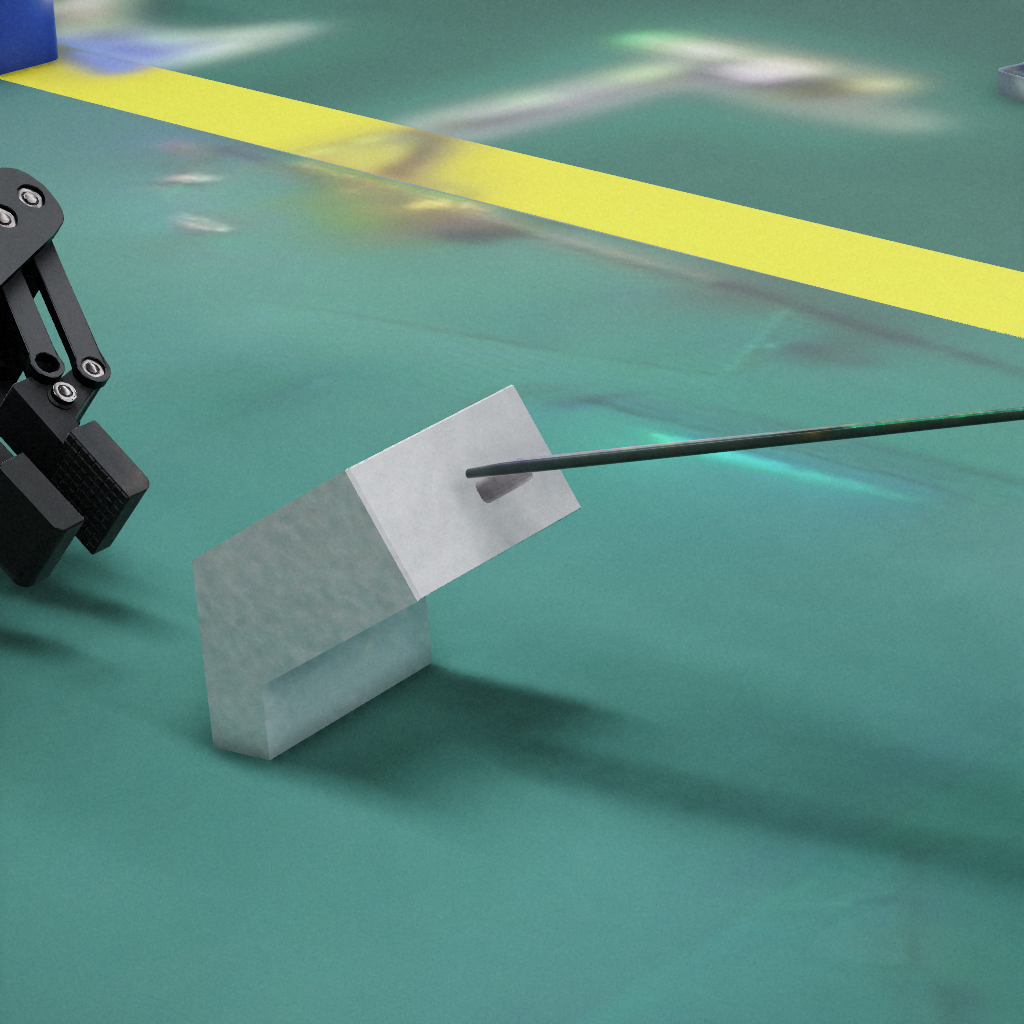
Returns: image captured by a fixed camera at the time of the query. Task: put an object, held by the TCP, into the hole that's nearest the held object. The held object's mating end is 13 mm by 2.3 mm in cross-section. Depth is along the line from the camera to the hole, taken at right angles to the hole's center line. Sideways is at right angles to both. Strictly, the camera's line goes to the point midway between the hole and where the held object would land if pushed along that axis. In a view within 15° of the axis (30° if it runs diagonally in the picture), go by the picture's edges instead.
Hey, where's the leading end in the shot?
(481, 471)

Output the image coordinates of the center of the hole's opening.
(504, 480)

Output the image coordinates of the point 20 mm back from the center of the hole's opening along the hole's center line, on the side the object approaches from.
(580, 438)

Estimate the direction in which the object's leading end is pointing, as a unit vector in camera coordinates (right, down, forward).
[-0.82, 0.08, 0.56]

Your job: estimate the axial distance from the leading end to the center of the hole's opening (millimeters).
5.1

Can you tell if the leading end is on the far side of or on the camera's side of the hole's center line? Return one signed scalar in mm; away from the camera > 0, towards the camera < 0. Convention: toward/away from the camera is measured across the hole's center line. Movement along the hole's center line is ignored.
-9.8

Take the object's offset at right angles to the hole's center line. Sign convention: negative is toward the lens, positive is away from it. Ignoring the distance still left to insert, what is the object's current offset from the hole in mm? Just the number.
-9.8

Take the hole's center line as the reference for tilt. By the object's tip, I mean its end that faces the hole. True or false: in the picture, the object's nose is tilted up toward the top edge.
True

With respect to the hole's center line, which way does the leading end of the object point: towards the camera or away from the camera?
Towards

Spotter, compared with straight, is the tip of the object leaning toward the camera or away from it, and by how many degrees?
Toward the camera, 5°

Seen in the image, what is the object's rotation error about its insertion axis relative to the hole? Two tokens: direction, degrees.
clockwise 12

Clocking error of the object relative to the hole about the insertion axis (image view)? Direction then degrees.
CW 12 deg
